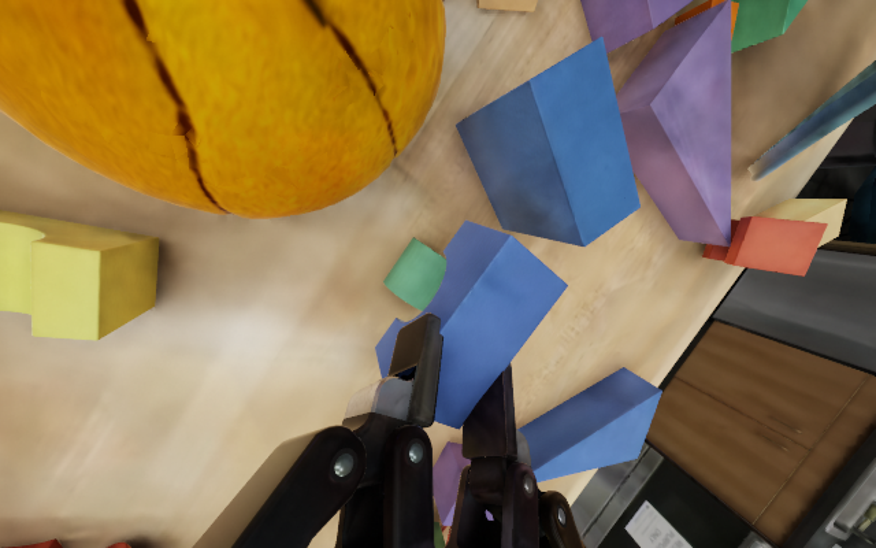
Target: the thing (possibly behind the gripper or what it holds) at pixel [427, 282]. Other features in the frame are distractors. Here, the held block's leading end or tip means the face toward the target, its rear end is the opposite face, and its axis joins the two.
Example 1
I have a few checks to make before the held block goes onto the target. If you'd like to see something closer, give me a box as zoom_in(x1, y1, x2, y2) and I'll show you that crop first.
zoom_in(300, 190, 550, 440)
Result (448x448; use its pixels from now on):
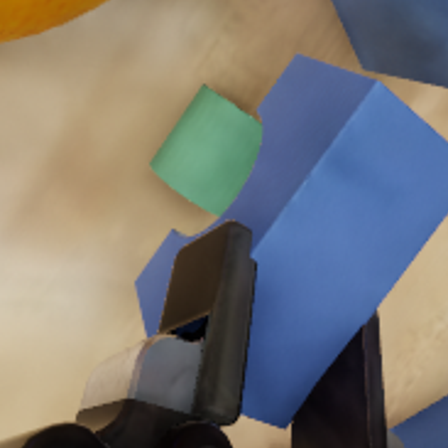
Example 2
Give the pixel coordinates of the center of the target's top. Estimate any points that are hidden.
[229, 164]
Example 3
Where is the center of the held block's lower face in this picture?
[263, 200]
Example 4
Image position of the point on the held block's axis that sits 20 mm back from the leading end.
[292, 233]
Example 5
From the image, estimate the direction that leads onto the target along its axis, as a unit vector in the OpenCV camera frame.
[-0.31, -0.26, 0.91]
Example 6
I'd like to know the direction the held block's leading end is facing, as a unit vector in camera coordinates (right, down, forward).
[-0.33, -0.31, 0.89]
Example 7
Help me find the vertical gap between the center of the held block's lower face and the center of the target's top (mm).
34
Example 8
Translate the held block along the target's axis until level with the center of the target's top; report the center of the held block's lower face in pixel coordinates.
[229, 164]
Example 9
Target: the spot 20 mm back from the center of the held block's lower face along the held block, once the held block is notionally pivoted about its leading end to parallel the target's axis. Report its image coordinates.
[291, 229]
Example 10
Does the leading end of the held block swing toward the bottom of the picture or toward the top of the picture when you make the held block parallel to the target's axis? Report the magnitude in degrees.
3° down
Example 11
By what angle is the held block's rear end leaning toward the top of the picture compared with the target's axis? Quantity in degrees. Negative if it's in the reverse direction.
-3
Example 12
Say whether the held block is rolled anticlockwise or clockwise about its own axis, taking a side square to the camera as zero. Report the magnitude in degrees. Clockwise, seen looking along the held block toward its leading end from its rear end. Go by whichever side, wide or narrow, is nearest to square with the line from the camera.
15° anticlockwise
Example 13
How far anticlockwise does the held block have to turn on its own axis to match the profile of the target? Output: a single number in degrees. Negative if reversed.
1
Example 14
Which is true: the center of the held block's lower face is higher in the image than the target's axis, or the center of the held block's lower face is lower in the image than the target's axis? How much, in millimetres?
0 mm
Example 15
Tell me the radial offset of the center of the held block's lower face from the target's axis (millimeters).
0
